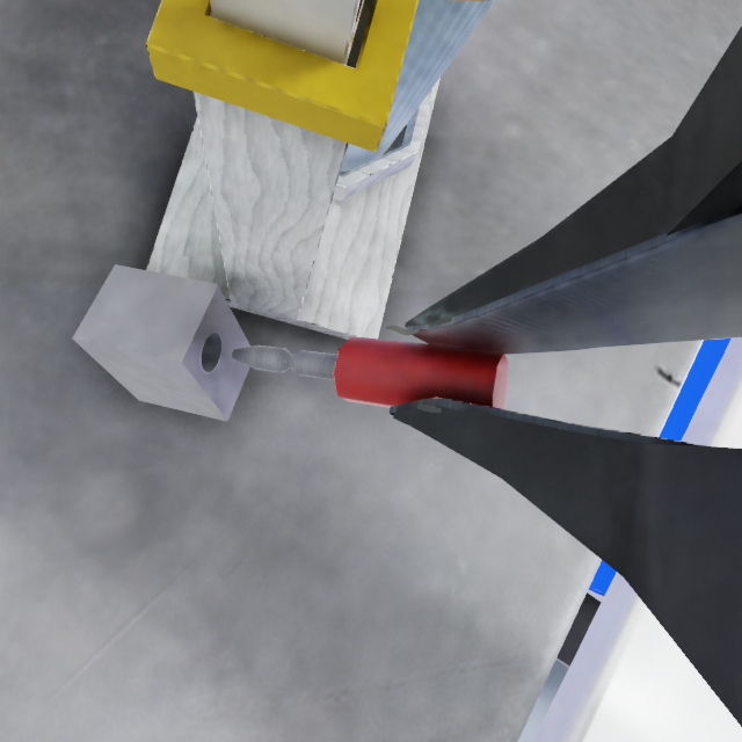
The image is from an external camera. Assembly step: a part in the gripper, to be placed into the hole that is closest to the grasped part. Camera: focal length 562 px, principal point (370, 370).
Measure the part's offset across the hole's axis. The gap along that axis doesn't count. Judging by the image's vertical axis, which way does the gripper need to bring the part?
Down

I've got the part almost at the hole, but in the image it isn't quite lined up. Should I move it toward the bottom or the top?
bottom

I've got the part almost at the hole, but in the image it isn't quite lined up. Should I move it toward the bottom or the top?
bottom

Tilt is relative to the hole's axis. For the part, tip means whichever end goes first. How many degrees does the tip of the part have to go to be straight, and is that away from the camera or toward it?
13°, toward the camera

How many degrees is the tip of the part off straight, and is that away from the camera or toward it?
13°, away from the camera

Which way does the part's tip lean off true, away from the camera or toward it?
Away

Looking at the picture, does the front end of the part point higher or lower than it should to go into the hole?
lower

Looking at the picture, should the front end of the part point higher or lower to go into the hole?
higher
